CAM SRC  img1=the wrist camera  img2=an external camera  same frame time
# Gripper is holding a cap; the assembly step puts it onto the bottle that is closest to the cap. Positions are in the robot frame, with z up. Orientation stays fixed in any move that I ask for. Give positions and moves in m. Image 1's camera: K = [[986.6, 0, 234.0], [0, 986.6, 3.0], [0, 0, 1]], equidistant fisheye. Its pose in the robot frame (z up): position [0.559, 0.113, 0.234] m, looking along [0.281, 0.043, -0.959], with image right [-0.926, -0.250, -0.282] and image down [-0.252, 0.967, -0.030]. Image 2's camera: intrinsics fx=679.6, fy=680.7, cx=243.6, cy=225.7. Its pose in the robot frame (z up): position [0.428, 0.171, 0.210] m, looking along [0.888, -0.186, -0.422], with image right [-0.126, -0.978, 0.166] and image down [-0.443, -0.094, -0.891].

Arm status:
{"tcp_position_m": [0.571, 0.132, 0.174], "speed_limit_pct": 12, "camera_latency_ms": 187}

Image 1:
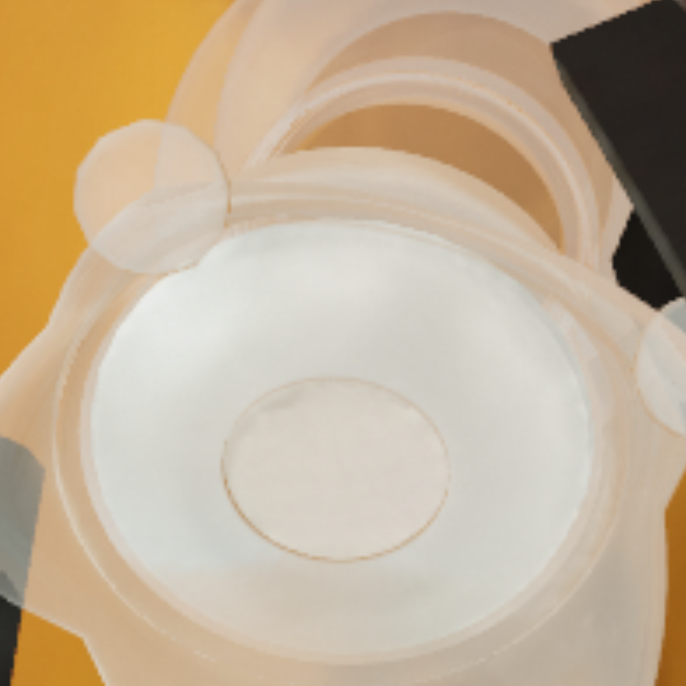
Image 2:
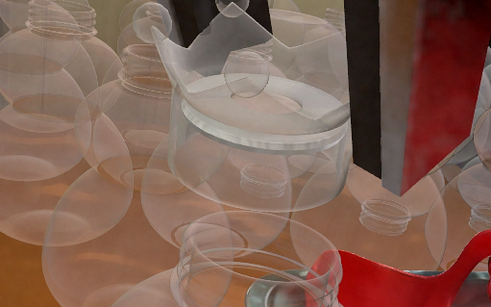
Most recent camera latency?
187 ms
